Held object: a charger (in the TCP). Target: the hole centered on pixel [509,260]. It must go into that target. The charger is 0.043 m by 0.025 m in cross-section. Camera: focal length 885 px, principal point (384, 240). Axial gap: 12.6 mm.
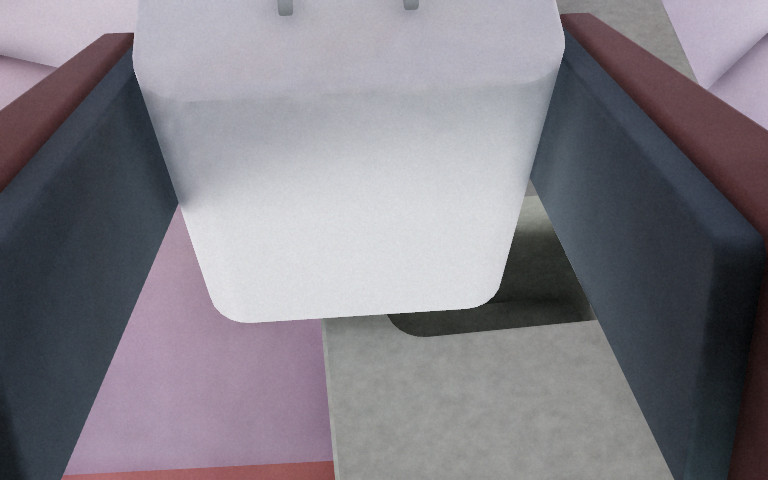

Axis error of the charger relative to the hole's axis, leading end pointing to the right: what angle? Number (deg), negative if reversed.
-0.6

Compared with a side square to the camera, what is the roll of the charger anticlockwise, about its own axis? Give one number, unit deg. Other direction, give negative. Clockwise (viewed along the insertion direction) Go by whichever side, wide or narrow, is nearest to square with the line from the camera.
2.2

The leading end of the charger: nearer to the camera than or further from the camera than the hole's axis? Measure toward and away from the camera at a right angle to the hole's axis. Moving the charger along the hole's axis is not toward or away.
Nearer

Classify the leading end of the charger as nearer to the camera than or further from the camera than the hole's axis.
Nearer

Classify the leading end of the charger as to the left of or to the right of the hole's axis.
Left

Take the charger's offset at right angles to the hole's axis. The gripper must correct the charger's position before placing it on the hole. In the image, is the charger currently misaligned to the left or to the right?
To the left

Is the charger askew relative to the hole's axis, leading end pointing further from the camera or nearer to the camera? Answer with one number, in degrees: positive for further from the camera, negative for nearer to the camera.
4.0

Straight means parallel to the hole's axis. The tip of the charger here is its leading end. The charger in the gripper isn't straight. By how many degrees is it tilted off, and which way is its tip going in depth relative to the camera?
4.0°, tip away from the camera

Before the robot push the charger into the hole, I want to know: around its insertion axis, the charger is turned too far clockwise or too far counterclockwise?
Too far clockwise

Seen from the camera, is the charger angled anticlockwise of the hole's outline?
No

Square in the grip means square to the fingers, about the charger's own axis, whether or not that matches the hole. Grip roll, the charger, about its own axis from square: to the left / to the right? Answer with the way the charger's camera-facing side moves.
Right

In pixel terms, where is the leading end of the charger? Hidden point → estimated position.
(354, 244)

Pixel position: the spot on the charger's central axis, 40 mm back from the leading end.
(349, 65)

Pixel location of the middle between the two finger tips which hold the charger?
(352, 106)

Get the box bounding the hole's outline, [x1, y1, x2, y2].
[371, 188, 658, 340]

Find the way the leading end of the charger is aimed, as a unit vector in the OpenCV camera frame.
[-0.02, 0.51, 0.86]

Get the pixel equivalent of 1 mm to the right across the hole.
6.0

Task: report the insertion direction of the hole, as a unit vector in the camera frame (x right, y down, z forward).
[-0.01, 0.57, 0.82]

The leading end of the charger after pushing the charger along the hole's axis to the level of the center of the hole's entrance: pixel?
(355, 288)

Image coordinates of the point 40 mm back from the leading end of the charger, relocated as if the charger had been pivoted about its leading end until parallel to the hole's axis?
(349, 47)
